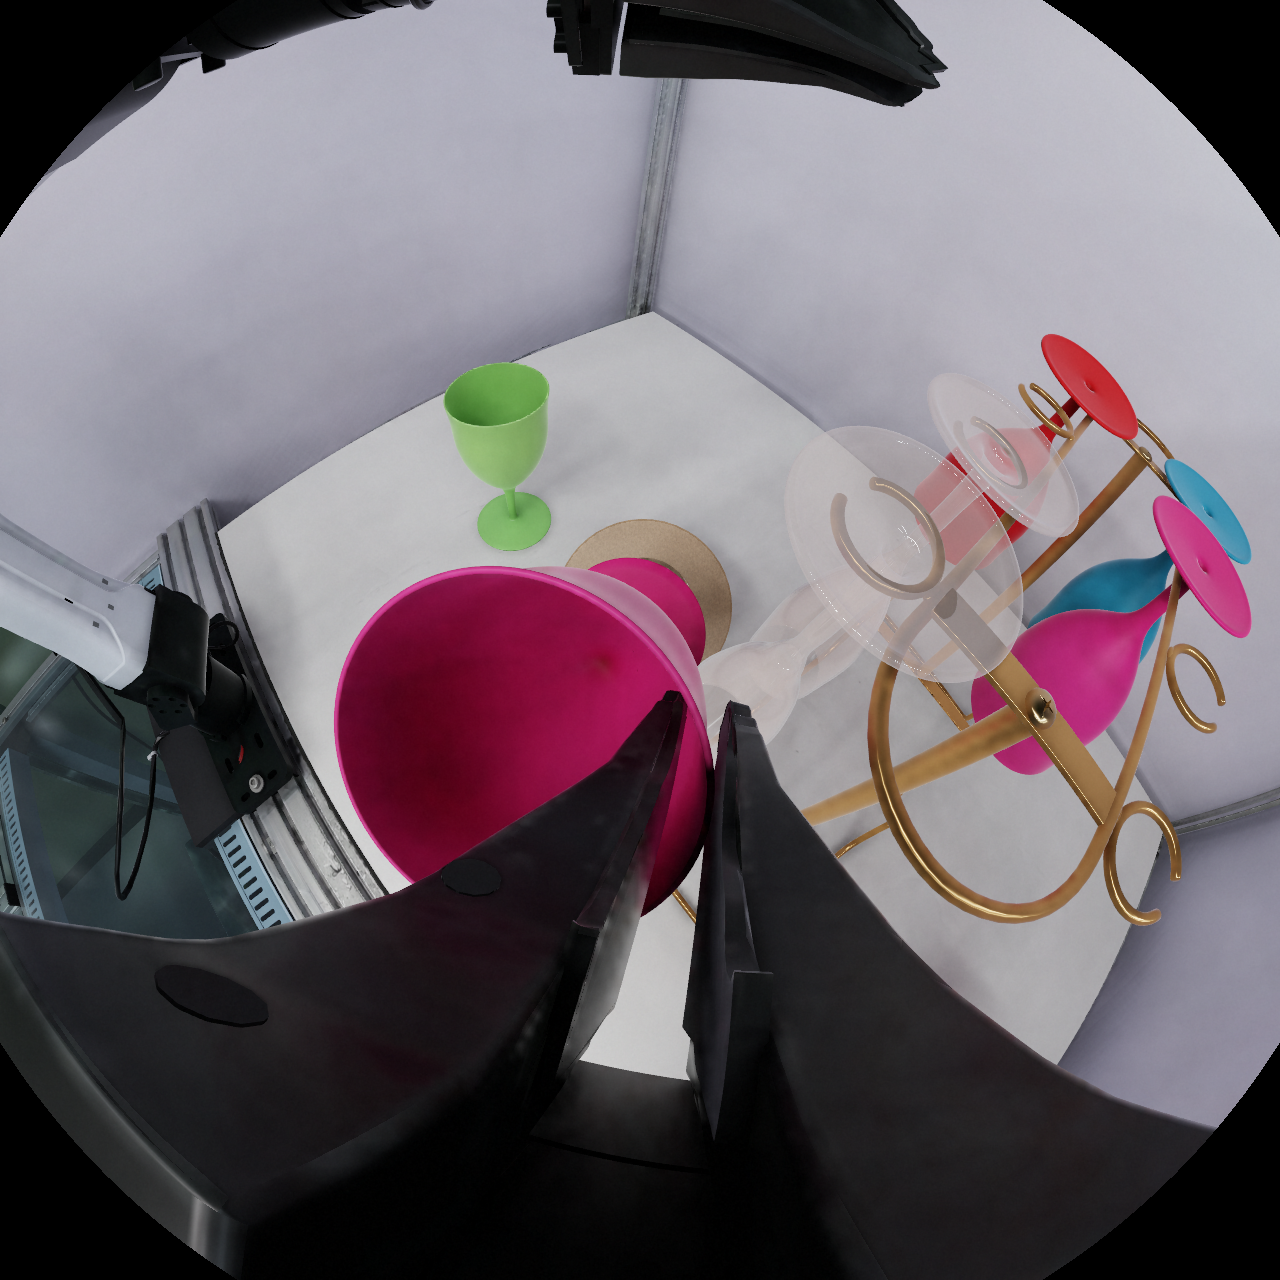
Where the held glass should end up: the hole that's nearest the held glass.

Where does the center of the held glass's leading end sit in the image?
(628, 634)
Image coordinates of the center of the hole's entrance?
(642, 608)
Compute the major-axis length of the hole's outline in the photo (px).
102
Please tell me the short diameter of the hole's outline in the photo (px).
100
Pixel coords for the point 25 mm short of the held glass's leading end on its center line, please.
(620, 643)
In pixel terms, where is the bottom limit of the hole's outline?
(642, 658)
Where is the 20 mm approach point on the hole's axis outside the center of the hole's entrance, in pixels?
(641, 611)
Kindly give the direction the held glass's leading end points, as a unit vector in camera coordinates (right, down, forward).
[0.14, -0.18, 0.97]
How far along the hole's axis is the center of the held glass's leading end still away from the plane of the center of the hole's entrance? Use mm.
Unclear when looking along the axis: about 124 to 165 mm. A look from the side would settle it.
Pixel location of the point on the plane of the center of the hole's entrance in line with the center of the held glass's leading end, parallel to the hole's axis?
(640, 607)
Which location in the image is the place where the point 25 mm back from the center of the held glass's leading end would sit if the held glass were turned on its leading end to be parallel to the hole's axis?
(625, 642)
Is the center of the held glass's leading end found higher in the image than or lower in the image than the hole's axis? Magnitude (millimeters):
1 mm higher
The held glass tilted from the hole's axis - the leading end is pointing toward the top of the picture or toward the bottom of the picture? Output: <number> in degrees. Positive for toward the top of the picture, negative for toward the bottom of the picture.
2
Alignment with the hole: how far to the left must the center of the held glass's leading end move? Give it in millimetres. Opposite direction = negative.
-2
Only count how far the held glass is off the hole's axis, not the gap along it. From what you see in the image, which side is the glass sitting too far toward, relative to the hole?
The left
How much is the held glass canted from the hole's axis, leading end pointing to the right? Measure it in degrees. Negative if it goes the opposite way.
6
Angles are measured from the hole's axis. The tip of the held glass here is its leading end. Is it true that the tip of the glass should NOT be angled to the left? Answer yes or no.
no
